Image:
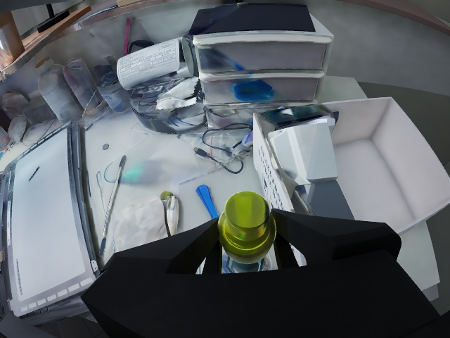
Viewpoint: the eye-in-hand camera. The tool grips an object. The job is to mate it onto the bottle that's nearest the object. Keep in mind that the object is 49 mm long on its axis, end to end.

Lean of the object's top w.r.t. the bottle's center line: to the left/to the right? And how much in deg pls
0 degrees
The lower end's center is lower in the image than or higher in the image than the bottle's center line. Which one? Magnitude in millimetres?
11.2 mm higher
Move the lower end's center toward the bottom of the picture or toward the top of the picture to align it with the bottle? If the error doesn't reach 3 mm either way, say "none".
down
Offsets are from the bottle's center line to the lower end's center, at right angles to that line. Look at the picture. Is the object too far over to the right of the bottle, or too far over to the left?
right
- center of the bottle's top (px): (245, 262)
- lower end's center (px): (246, 239)
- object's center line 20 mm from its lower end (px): (246, 230)
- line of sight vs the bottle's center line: 9 degrees
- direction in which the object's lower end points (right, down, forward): [0.08, 0.52, 0.85]
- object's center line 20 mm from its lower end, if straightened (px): (246, 228)
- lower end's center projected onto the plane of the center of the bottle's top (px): (246, 245)
